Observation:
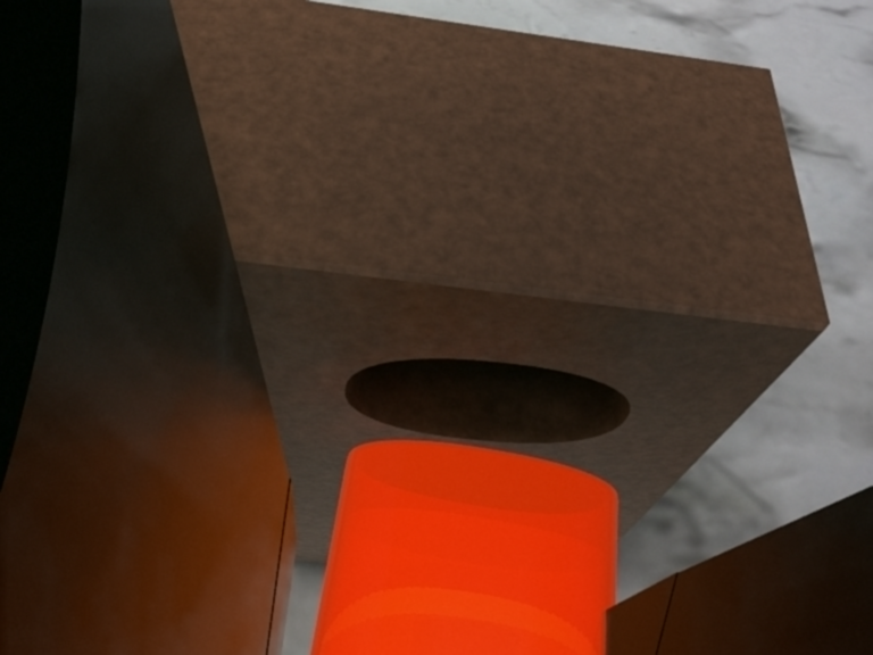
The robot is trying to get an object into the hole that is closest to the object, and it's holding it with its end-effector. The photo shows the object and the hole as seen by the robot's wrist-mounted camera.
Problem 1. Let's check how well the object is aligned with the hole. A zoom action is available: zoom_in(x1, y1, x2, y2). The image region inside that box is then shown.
zoom_in(300, 165, 790, 655)
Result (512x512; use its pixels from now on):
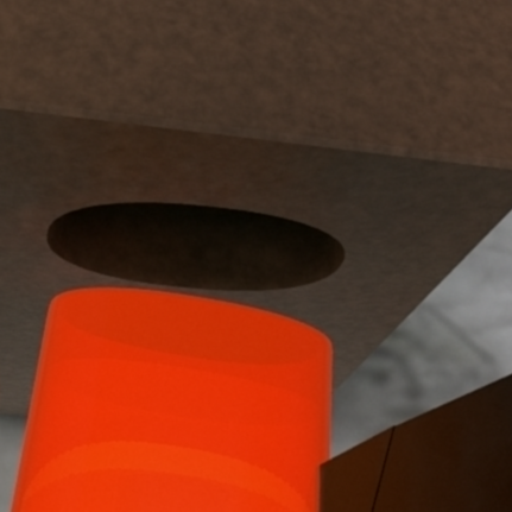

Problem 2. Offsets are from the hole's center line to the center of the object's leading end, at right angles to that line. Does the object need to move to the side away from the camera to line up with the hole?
No

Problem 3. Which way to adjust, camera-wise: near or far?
Near.

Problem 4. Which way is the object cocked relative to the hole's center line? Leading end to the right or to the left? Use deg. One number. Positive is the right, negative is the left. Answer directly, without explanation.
5

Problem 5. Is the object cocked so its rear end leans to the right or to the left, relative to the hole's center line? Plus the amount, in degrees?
Left, 5°

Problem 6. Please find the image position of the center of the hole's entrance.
(195, 250)

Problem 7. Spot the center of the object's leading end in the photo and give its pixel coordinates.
(190, 328)

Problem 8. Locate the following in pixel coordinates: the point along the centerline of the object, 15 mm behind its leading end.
(172, 496)

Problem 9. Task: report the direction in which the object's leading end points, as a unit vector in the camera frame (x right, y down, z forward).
[0.13, -0.84, 0.53]

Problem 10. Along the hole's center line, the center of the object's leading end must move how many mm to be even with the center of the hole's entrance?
6.5 mm

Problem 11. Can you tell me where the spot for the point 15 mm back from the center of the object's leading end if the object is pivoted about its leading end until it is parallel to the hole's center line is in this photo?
(186, 497)

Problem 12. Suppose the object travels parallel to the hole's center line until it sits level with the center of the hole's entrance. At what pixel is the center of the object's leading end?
(191, 264)
